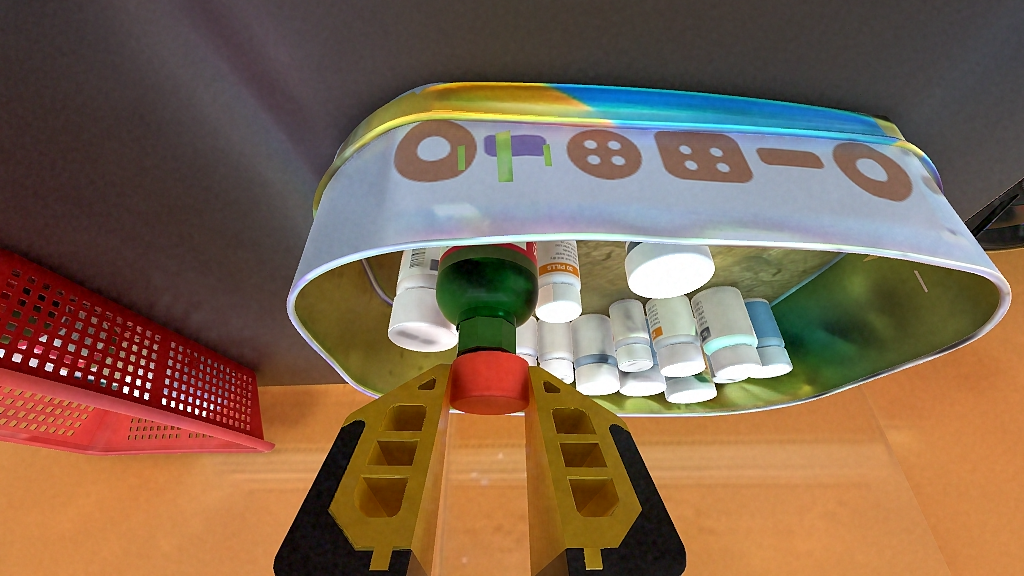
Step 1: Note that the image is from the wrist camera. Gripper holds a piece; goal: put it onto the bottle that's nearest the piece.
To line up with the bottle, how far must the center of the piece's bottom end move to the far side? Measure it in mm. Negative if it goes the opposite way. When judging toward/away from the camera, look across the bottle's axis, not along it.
-0.1
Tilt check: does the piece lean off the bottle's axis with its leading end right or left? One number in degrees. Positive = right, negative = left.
0
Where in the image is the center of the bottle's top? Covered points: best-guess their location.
x=486, y=357
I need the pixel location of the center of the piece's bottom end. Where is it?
x=490, y=364
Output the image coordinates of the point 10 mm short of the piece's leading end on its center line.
x=490, y=392
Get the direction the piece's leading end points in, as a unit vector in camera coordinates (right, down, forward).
[0.00, -0.85, 0.52]
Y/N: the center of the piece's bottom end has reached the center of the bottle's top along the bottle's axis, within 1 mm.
No
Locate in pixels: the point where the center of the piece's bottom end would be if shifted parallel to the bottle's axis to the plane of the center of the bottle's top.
x=491, y=357
